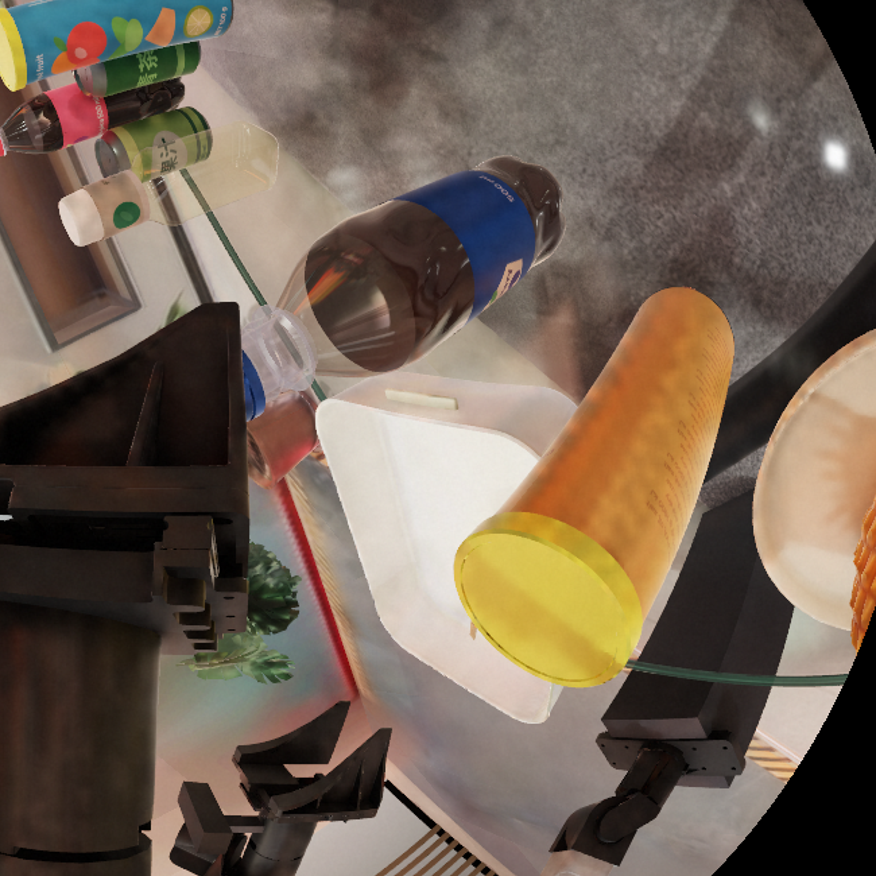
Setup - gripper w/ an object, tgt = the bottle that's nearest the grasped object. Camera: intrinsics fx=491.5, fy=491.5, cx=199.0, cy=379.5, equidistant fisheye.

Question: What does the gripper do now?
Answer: It's lined up and straight, so guide it straight on.
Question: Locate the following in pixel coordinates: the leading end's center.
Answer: (236, 374)
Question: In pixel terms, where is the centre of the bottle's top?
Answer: (241, 372)
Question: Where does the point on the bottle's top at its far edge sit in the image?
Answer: (229, 379)
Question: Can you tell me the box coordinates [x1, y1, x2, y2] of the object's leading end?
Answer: [210, 332, 265, 415]
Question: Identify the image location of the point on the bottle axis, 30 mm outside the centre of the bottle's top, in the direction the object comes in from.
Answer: (165, 416)
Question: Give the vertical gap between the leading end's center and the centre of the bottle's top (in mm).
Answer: 2
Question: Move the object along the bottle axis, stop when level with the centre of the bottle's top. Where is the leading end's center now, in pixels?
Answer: (241, 371)
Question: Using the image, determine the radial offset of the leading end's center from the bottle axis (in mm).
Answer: 0
